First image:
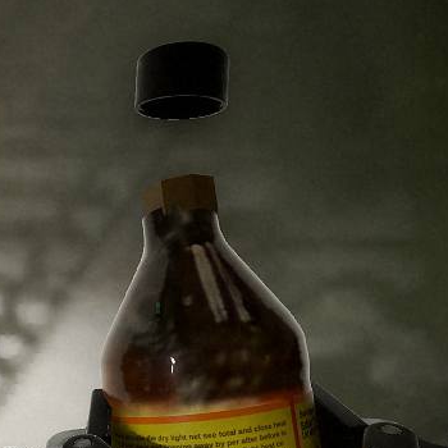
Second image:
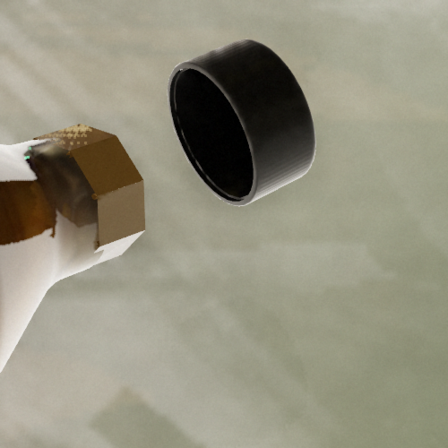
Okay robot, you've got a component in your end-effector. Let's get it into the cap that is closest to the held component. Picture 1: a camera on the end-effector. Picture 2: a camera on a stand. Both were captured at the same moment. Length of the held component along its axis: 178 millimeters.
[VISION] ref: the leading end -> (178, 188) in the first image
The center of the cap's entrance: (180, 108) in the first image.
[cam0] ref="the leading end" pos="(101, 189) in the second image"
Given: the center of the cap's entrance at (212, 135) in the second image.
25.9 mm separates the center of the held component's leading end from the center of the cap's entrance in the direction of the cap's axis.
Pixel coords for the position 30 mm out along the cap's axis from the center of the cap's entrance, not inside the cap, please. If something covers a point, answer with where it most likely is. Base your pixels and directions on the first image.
(176, 200)
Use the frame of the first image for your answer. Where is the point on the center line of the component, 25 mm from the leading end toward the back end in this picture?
(188, 258)
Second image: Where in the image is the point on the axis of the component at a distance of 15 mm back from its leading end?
(40, 209)
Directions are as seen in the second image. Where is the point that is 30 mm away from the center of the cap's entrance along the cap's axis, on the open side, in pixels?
(80, 194)
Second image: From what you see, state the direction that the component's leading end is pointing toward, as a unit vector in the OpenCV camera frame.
[0.63, -0.27, 0.73]
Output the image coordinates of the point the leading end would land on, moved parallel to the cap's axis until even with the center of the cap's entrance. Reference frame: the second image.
(214, 138)
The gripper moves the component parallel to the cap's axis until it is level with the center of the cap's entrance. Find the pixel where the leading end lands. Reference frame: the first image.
(182, 108)
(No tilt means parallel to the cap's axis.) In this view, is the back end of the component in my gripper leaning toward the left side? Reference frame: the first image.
No
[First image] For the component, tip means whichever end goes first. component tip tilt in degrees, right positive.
-10.7
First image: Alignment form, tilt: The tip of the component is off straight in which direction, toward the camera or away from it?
The tip is off straight by 13.1° away from the camera.
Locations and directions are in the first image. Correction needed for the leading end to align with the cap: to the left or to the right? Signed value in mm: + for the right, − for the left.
-0.7
